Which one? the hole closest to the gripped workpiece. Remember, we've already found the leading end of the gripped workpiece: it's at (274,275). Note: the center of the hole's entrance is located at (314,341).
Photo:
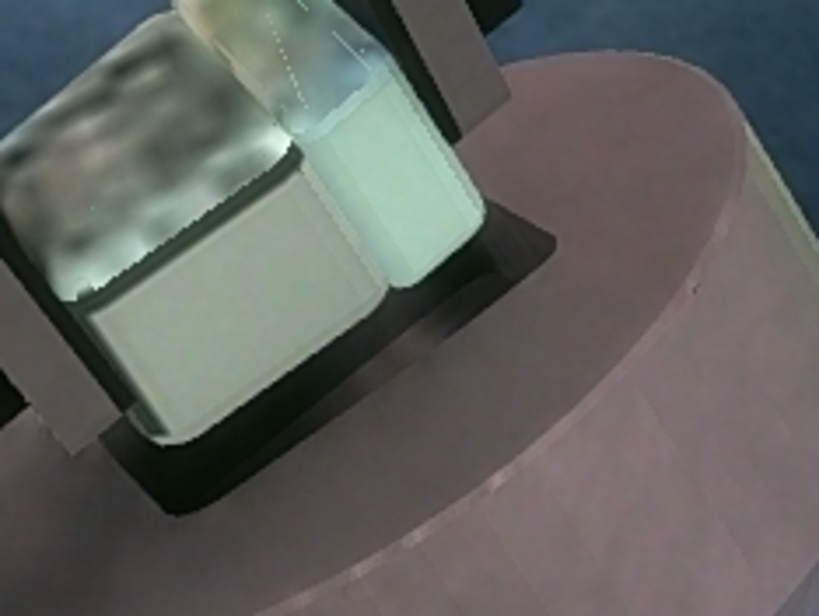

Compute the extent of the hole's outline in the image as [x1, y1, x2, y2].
[101, 170, 555, 511]
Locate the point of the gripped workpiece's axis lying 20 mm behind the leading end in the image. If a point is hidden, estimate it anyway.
(161,116)
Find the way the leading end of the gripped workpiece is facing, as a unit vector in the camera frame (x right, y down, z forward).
[0.45, 0.62, 0.64]
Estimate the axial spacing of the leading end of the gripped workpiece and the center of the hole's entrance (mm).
7 mm
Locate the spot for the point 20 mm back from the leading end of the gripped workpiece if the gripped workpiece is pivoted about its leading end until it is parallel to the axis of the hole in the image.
(145,81)
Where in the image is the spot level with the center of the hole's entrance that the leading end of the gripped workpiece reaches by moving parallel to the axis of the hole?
(316,339)
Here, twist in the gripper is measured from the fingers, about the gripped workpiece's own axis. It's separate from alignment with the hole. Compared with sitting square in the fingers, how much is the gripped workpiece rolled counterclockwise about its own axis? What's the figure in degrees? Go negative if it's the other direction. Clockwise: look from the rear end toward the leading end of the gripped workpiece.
-1
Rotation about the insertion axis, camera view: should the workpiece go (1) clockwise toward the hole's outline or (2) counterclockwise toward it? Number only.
2
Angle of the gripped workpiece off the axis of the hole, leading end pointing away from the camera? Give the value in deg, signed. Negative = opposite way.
18
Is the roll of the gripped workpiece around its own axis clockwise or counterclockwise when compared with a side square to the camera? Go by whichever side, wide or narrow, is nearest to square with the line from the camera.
counterclockwise
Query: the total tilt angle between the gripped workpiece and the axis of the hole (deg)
18 degrees
